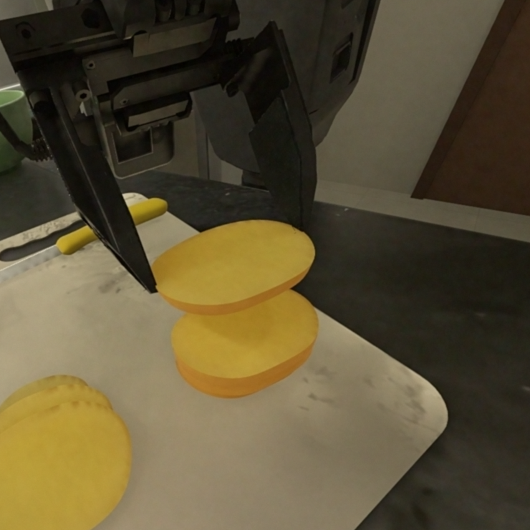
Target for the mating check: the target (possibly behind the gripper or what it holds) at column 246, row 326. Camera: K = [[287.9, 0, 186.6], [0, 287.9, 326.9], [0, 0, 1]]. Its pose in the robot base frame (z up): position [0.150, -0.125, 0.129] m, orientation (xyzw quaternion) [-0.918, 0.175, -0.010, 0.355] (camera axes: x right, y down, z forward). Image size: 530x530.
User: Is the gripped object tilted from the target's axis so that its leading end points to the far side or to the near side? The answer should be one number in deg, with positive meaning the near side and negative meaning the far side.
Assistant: 2

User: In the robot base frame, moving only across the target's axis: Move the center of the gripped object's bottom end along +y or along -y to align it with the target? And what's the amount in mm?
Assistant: -y, 13 mm

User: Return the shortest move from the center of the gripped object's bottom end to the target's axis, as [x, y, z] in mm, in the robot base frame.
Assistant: [1.4, -13.3, 0.0]

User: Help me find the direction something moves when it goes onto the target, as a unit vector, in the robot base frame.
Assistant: [0.00, 0.00, -1.00]

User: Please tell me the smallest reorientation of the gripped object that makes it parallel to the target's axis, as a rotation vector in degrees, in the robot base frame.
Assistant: [2, 0, 0]

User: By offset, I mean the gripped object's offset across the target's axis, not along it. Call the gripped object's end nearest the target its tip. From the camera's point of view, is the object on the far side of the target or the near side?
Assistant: The far side

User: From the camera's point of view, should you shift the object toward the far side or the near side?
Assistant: The near side
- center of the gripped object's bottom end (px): (232, 268)
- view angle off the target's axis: 41°
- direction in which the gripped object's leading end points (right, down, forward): [0.12, 0.68, 0.73]
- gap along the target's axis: 26 mm
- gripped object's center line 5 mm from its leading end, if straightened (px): (232, 258)
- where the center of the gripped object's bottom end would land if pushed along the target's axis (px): (231, 309)
